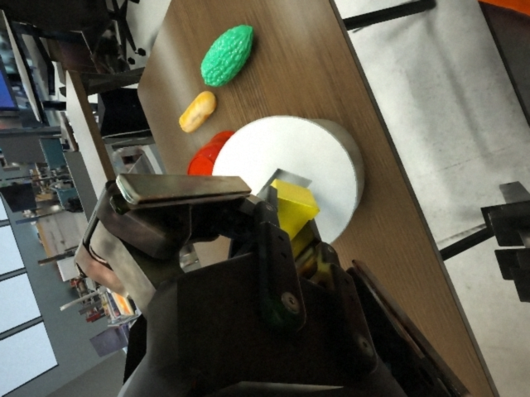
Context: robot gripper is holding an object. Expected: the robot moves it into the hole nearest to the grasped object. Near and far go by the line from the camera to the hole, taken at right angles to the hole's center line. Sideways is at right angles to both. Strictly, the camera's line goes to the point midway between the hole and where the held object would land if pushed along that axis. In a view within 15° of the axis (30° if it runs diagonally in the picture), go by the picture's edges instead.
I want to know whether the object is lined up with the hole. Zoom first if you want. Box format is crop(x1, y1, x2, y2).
crop(200, 150, 310, 260)
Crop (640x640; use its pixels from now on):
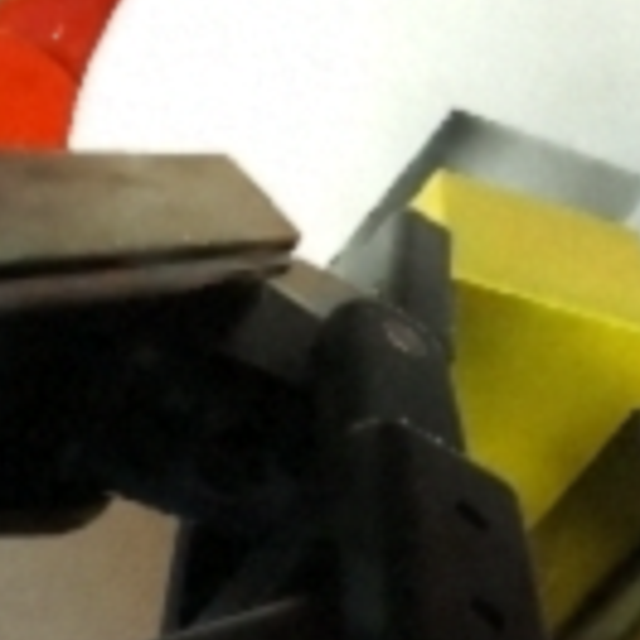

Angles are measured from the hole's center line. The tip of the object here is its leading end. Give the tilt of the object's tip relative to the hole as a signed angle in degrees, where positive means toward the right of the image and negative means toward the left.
-12°

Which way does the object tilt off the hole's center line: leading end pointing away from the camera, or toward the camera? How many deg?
2° toward

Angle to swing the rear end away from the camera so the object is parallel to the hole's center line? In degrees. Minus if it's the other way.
-2
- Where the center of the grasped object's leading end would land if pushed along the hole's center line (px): (464, 281)
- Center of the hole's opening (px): (465, 252)
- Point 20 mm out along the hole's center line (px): (445, 286)
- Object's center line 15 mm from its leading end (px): (451, 356)
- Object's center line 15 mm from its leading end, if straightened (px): (431, 341)

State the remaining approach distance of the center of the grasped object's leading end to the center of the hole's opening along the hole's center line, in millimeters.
Hard to tell when looking along the axis: about 1 to 22 mm. A side view would settle it.

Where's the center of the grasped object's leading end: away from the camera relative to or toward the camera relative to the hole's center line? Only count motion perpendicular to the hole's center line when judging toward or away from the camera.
Away
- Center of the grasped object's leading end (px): (449, 310)
